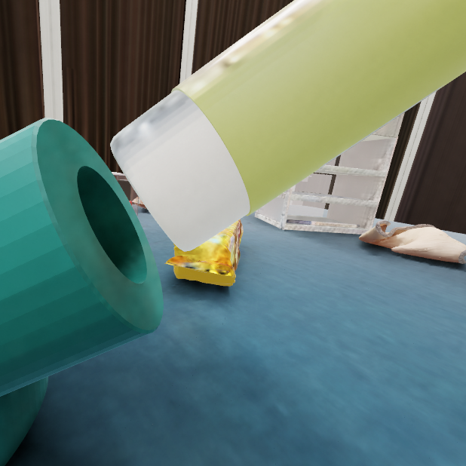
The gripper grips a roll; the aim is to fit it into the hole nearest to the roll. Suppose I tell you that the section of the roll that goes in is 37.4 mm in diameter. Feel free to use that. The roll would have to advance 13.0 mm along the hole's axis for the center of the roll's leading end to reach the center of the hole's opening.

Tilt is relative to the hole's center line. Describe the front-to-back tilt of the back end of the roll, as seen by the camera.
Leaning away from the camera
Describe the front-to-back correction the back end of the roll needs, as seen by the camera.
Leaning toward the camera
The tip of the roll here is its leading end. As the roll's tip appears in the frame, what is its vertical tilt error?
Tip tilted down
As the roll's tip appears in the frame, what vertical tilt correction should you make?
Tip tilted up
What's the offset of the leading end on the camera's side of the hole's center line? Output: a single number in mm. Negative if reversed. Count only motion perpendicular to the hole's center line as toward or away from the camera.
7.1
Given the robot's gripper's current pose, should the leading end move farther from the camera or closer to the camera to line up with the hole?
Farther
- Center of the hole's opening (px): (117, 225)
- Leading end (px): (148, 200)
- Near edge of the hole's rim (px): (96, 237)
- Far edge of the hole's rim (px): (130, 218)
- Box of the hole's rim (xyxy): [77, 166, 146, 283]
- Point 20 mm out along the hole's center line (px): (176, 198)
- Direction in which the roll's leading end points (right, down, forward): [-0.83, 0.55, 0.05]
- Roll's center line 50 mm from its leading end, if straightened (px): (323, 118)
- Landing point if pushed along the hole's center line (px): (106, 220)
